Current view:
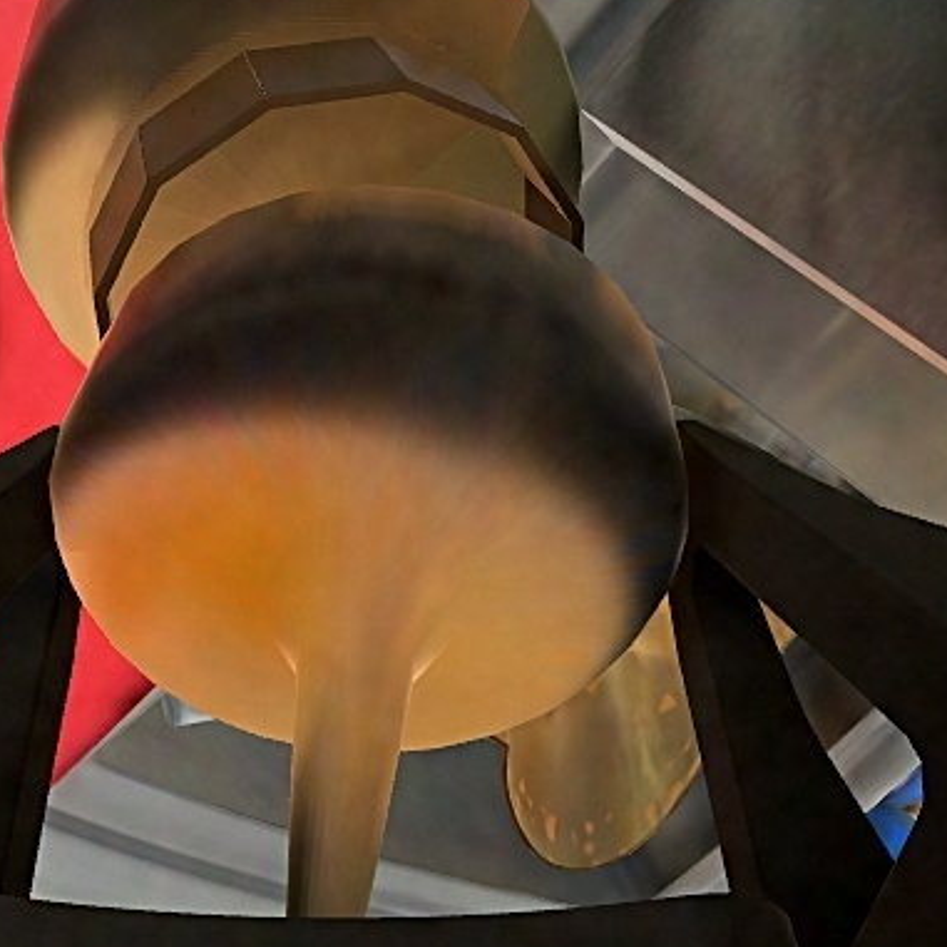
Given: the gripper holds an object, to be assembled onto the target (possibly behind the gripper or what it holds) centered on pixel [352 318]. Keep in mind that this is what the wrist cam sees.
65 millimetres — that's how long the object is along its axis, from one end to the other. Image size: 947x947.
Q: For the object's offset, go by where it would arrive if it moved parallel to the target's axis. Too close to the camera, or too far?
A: Too far.
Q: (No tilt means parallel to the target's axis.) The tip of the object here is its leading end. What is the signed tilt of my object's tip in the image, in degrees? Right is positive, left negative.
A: 14°
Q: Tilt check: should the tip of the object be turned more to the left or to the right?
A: left
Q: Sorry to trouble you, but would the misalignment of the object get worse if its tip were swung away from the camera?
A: Yes
